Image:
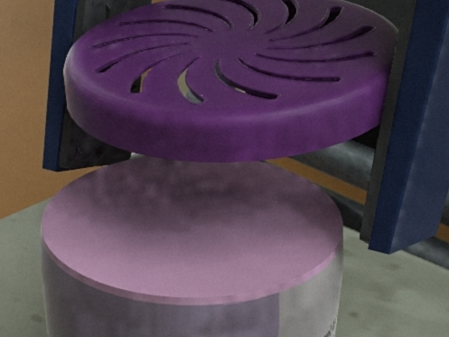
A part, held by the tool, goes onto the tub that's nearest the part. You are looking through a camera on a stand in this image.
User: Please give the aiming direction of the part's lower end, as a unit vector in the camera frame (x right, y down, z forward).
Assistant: [0.12, 0.85, 0.52]
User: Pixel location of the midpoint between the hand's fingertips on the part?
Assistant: [229, 194]
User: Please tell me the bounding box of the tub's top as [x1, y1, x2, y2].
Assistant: [40, 153, 343, 297]
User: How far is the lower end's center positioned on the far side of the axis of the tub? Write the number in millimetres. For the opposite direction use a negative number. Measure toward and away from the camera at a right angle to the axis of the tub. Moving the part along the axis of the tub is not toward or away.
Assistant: 12
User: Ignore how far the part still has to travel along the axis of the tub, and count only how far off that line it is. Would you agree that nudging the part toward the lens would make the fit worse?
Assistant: No
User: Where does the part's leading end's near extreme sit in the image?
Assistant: [232, 162]
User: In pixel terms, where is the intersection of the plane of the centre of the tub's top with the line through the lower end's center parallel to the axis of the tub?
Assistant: [227, 188]
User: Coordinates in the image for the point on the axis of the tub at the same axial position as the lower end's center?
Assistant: [189, 110]
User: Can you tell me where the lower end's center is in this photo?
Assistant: [230, 85]
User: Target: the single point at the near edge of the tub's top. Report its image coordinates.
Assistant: [184, 298]
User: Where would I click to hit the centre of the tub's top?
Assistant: [188, 217]
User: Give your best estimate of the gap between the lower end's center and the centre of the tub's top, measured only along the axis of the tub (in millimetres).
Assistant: 22 mm
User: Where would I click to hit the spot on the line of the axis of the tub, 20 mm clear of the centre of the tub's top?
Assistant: [189, 120]
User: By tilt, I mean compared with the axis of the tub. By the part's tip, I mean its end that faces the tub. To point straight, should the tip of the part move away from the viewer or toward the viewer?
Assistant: toward
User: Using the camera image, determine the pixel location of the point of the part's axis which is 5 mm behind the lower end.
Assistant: [229, 60]
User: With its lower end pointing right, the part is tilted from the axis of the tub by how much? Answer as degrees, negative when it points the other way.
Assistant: 2
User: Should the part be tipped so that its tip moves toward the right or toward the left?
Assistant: Its tip should move toward the left.
